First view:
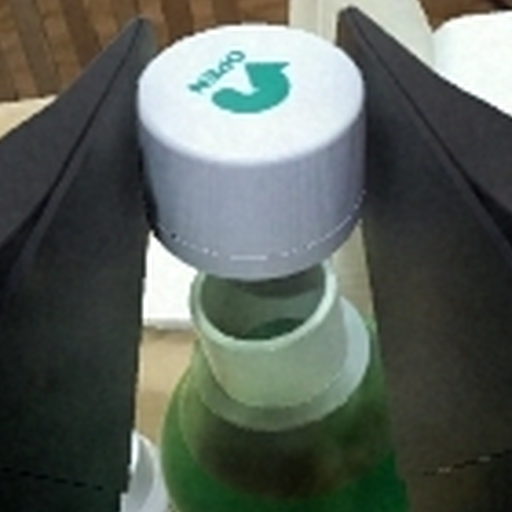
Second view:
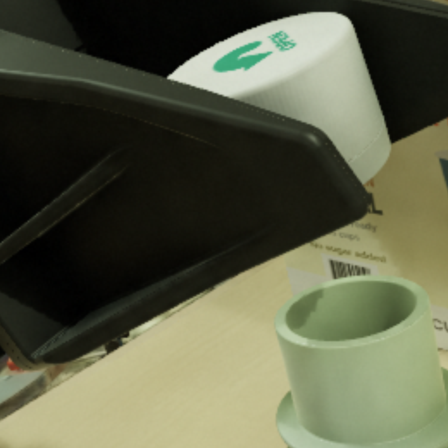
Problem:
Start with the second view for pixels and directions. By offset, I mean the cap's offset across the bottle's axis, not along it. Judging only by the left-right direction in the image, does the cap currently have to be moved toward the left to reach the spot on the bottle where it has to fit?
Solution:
No

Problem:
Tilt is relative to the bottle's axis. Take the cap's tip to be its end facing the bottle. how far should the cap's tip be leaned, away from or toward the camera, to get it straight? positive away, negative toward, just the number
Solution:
-7°

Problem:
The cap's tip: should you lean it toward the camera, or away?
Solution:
toward

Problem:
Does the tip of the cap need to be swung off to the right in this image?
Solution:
No.

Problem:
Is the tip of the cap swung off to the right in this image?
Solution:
Yes.
